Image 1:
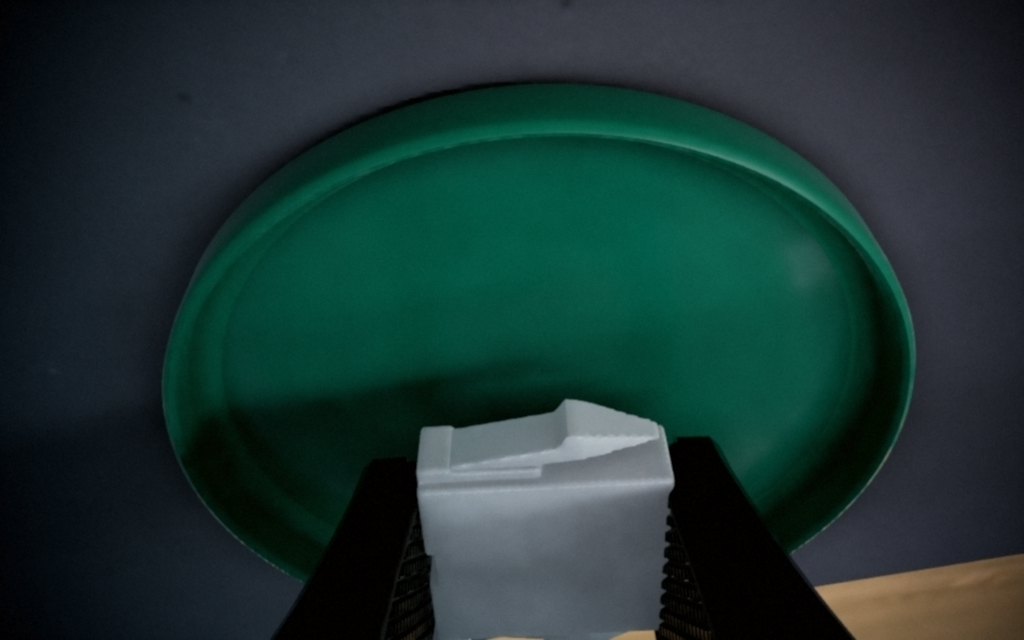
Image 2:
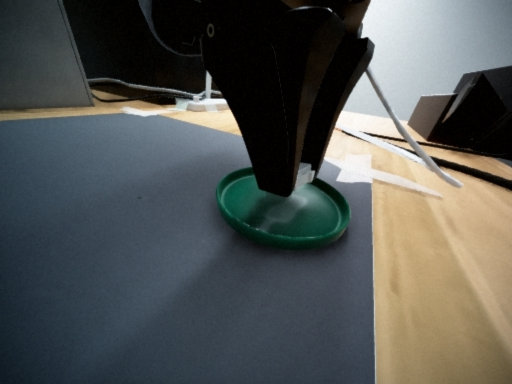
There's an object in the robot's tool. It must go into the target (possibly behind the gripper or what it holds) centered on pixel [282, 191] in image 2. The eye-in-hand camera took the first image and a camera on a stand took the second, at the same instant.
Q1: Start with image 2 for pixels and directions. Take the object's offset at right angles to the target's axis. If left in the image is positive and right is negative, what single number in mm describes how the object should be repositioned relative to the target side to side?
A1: +1.1 mm
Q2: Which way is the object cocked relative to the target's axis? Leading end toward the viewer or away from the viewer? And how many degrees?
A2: 4° toward
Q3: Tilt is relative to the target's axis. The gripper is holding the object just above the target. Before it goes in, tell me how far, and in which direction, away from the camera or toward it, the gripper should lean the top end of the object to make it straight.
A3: 4 degrees, toward the camera
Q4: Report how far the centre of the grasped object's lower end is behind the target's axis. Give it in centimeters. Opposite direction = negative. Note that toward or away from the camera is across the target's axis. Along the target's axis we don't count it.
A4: -0.05
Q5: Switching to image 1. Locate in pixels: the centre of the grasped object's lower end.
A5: (546, 505)
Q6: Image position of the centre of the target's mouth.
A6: (541, 437)
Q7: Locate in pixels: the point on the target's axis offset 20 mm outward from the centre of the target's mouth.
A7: (552, 584)
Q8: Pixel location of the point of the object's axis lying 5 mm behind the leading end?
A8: (548, 536)
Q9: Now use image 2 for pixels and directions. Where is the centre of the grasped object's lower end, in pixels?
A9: (286, 180)
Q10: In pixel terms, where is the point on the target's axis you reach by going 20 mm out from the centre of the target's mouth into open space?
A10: (288, 164)
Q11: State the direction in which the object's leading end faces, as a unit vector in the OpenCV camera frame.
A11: [0.06, 0.91, 0.41]
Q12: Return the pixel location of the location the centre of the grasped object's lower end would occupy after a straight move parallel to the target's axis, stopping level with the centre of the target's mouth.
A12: (283, 192)
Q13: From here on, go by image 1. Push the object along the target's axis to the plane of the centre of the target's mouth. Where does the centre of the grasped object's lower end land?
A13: (542, 444)
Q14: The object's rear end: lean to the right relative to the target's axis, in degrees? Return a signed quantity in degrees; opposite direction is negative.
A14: -1
